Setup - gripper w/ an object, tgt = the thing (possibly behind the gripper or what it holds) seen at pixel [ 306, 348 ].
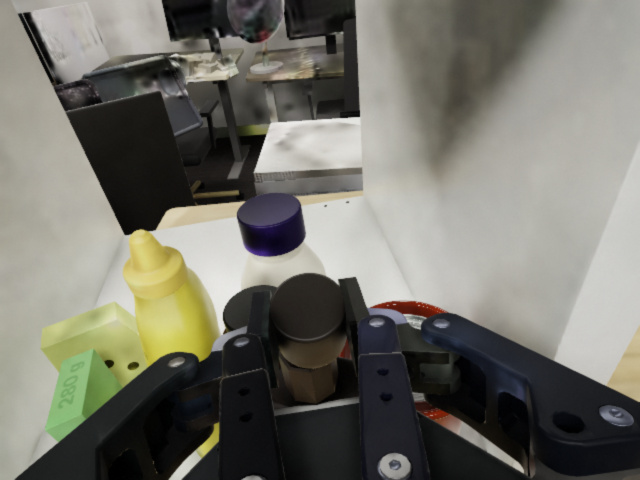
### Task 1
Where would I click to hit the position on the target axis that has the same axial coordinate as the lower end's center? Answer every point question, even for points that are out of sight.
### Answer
(304, 334)
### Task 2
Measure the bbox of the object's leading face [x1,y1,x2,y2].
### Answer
[277, 302, 347, 368]
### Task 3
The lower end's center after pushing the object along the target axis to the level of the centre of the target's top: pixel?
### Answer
(314, 347)
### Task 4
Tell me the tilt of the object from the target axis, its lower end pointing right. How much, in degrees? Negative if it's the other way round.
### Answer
0
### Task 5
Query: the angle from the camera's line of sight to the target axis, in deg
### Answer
39°
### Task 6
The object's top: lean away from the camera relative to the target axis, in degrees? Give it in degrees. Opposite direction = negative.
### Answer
-16
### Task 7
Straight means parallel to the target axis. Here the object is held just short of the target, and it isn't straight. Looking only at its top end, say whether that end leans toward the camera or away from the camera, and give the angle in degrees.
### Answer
Toward the camera, 16°
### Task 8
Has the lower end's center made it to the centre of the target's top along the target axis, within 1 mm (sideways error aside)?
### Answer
No
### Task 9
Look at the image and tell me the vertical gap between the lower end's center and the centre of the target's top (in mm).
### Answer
9.0 mm
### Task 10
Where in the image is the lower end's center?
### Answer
(311, 333)
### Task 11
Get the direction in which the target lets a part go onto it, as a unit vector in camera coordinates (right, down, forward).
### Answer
[0.10, 0.80, 0.59]
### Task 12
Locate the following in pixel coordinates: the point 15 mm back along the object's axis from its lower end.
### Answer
(309, 317)
